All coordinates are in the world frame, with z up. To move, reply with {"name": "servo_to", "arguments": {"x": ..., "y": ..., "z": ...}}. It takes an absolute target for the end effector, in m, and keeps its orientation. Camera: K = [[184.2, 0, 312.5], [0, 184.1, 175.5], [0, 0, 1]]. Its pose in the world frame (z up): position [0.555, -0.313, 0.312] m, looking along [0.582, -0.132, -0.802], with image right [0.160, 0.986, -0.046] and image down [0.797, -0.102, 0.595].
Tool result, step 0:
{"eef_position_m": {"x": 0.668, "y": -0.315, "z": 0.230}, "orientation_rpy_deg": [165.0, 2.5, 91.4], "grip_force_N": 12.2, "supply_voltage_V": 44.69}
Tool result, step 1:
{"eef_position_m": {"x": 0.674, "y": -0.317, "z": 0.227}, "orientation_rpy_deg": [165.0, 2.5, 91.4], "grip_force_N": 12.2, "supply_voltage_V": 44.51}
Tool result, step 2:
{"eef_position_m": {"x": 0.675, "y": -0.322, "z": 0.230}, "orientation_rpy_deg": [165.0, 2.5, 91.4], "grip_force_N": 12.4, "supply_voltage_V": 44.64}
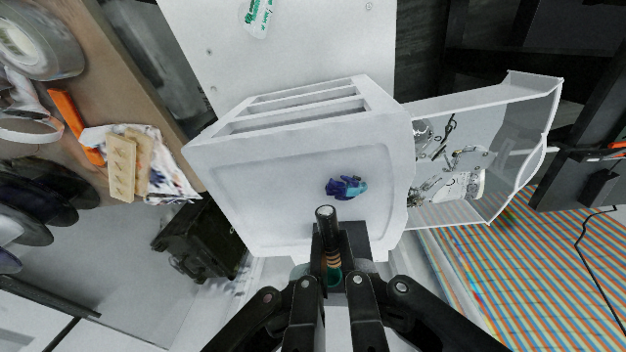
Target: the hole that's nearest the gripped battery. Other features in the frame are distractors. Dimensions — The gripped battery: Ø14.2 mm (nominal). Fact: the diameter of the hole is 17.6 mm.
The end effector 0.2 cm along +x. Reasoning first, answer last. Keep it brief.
Now at {"x": 0.675, "y": -0.322, "z": 0.230}
Move by {"x": 0.002, "y": 0.000, "z": 0.000}
x: 0.675 + 0.002 = 0.677
y: -0.322 + 0.000 = -0.322
z: 0.230 + 0.000 = 0.230
Final answer: {"name": "servo_to", "arguments": {"x": 0.677, "y": -0.322, "z": 0.230}}
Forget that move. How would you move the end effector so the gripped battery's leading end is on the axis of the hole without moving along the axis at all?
{"name": "servo_to", "arguments": {"x": 0.675, "y": -0.328, "z": 0.227}}
